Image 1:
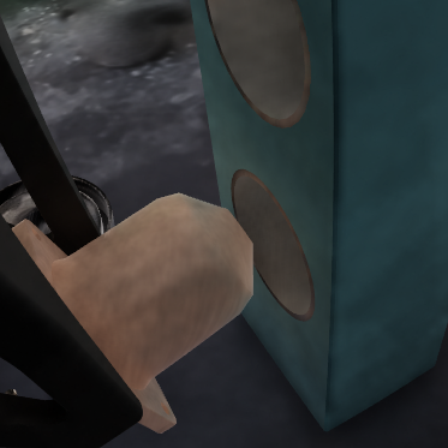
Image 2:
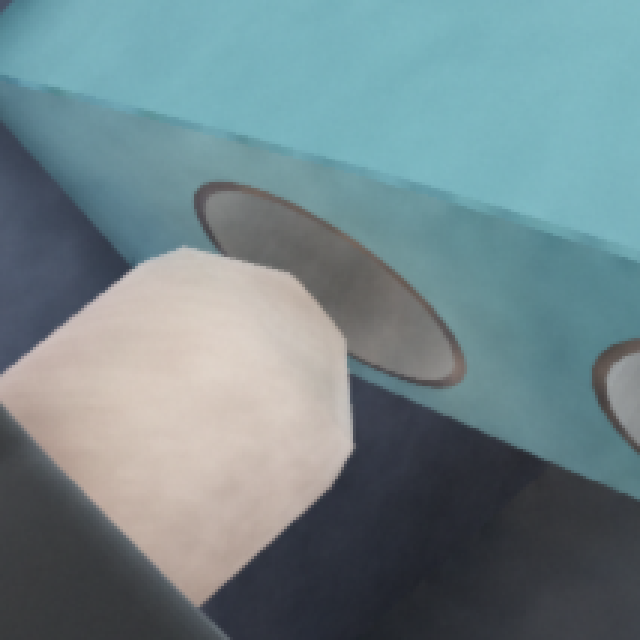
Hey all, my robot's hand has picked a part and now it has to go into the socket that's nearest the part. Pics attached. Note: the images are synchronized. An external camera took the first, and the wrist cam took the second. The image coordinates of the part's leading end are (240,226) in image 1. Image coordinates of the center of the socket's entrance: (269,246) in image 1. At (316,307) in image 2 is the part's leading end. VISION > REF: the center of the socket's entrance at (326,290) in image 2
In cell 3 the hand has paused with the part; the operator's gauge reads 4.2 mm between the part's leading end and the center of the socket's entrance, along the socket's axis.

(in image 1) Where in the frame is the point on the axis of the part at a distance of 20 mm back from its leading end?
(164,280)

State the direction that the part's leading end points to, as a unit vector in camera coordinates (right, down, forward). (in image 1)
[0.81, -0.58, 0.10]

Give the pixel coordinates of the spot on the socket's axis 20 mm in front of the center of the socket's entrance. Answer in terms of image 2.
(222,435)

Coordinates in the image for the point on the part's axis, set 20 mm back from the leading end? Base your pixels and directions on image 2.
(170,430)

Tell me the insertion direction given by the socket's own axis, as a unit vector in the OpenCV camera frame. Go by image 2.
[0.55, -0.80, 0.25]

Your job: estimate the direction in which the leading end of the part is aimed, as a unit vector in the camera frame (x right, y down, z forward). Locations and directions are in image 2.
[0.76, -0.65, 0.05]

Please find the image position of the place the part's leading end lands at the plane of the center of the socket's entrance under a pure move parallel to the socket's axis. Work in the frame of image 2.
(338,276)

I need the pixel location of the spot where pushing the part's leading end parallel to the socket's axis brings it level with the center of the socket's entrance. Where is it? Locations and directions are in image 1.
(257,218)

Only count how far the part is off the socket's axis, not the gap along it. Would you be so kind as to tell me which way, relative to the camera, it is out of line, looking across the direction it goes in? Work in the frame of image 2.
Toward the camera

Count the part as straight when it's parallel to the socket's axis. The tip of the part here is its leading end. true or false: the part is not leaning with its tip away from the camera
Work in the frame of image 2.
true

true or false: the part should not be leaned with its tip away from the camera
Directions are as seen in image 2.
false
